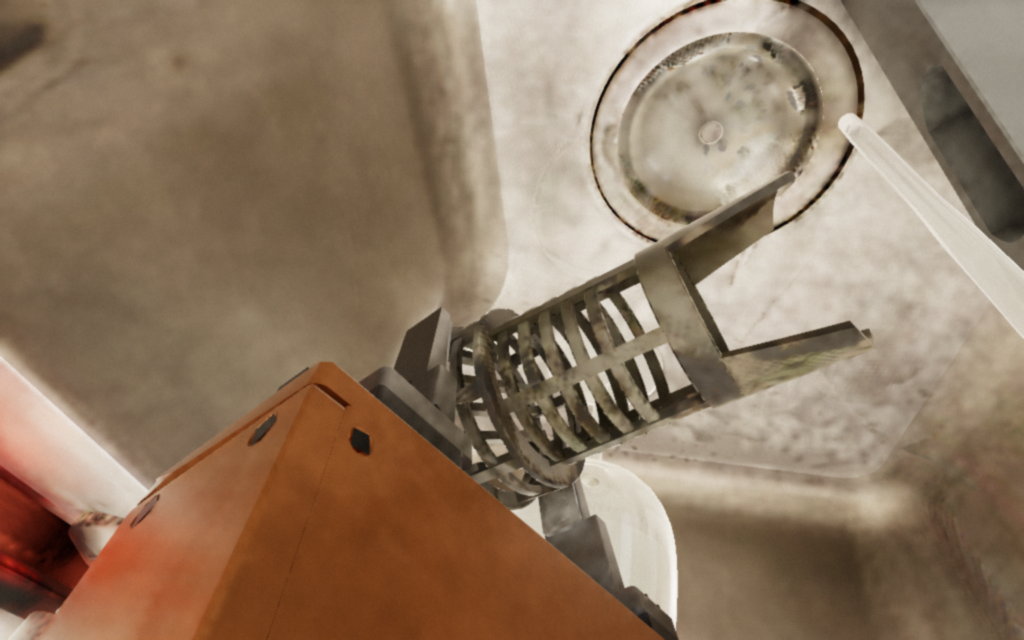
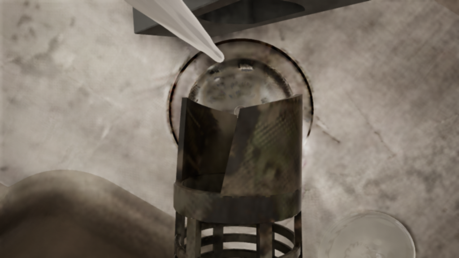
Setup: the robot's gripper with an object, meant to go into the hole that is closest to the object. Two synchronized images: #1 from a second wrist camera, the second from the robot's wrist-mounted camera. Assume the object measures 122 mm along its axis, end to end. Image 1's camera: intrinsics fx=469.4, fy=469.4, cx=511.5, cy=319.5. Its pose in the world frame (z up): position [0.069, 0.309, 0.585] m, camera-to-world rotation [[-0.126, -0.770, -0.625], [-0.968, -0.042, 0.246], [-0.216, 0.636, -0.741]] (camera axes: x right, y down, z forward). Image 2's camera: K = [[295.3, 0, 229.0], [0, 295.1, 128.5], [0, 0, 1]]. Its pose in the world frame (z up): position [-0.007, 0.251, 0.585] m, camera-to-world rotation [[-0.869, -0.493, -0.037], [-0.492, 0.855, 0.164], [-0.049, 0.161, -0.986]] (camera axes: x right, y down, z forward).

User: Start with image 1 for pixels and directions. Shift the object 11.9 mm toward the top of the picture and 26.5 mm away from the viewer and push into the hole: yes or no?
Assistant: No. Tilt the object's tail end 4.4° toward the top of the picture and 8.0° away from the viewer, pivoting on its leading end. Then make that move, and slide it straight in.
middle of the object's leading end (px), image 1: (833, 255)
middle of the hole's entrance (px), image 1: (967, 155)
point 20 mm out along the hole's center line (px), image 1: (881, 191)
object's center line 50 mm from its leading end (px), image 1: (660, 334)
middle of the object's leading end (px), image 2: (238, 95)
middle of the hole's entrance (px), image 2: (249, 13)
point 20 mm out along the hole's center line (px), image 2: (249, 55)
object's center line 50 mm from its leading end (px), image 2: (237, 215)
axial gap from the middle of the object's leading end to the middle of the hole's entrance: 38.5 mm
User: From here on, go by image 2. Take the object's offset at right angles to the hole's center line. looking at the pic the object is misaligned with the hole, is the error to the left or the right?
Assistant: to the left
